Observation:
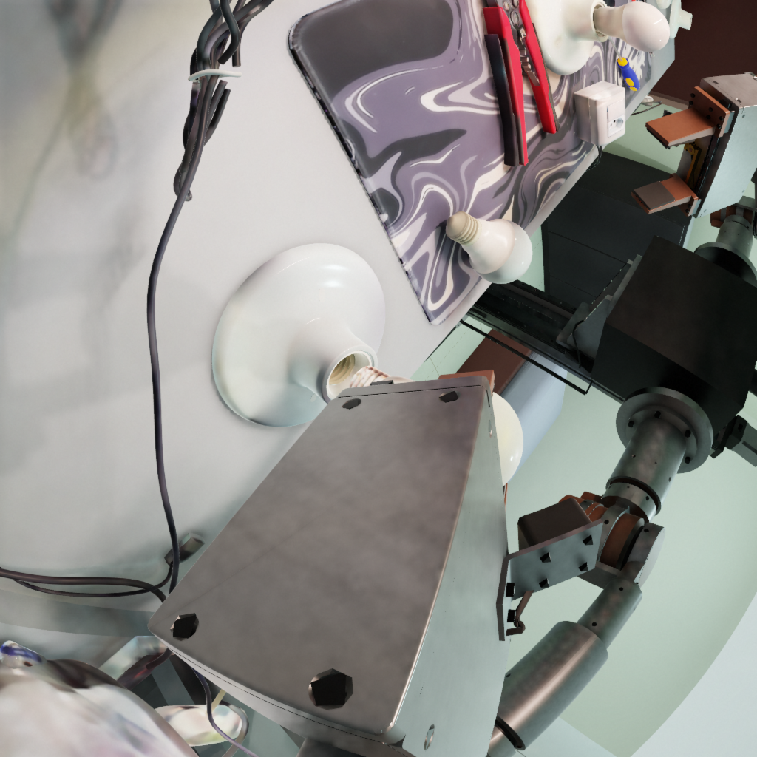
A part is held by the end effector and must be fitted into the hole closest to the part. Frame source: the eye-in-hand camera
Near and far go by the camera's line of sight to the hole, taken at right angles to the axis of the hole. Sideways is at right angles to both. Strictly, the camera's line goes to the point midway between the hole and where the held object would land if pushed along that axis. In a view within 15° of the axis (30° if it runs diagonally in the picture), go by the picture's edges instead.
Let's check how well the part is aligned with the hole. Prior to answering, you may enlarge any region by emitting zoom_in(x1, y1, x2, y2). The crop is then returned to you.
zoom_in(300, 320, 400, 420)
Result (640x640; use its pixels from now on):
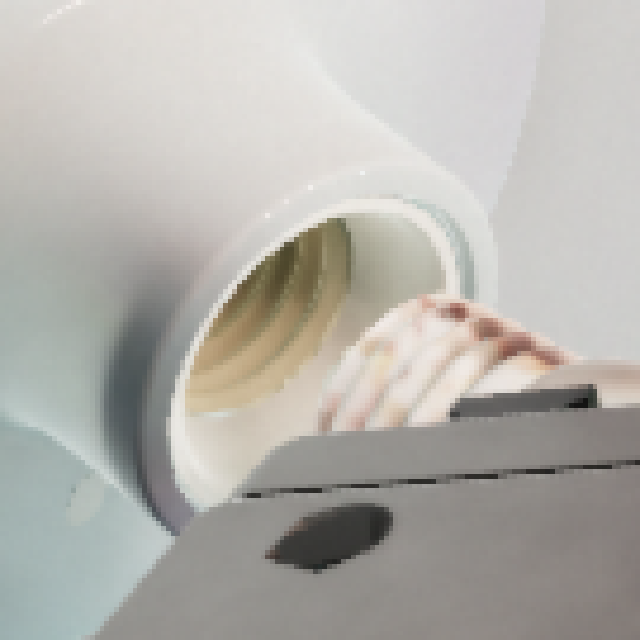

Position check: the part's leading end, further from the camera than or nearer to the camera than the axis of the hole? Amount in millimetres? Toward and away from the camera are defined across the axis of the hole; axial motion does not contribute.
0 mm

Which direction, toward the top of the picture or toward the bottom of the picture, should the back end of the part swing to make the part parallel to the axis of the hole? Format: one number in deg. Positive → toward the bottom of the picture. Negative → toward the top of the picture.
7
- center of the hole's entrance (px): [328, 368]
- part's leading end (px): [347, 382]
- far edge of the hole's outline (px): [415, 437]
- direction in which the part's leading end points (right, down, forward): [-0.74, -0.40, 0.55]
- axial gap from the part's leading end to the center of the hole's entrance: 3 mm
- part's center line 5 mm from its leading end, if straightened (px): [379, 408]
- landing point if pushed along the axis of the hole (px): [329, 369]
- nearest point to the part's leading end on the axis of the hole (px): [345, 382]
